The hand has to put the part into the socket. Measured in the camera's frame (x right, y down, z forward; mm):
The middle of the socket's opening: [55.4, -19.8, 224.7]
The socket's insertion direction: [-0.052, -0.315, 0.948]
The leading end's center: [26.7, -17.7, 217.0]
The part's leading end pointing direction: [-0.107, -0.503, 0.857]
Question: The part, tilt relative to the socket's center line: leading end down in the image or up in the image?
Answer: up
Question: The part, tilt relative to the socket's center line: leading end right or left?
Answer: left
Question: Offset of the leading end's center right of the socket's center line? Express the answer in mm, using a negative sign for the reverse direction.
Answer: -29.0
